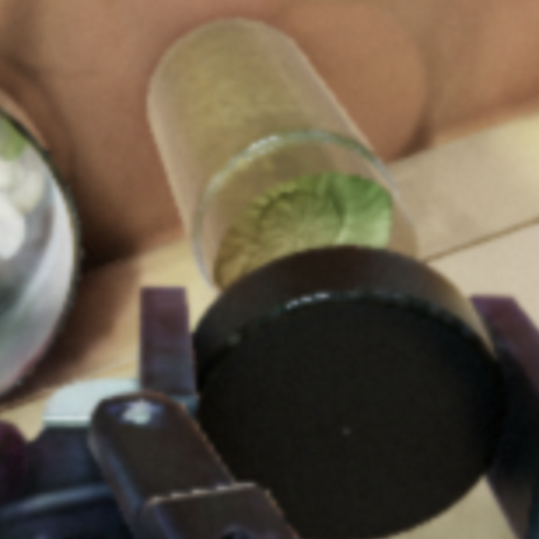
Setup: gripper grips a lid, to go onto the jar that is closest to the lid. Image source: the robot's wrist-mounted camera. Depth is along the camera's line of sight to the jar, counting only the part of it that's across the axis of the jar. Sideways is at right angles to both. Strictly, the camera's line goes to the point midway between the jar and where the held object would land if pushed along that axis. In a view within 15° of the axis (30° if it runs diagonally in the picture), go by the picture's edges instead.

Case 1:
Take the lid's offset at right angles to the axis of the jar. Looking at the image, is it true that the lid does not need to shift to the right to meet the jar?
No
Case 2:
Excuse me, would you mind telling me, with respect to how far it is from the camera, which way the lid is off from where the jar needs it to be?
Too near the camera
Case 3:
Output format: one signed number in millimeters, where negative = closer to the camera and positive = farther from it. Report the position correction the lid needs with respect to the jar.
12.9
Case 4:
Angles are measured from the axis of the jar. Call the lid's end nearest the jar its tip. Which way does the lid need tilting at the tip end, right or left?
Left
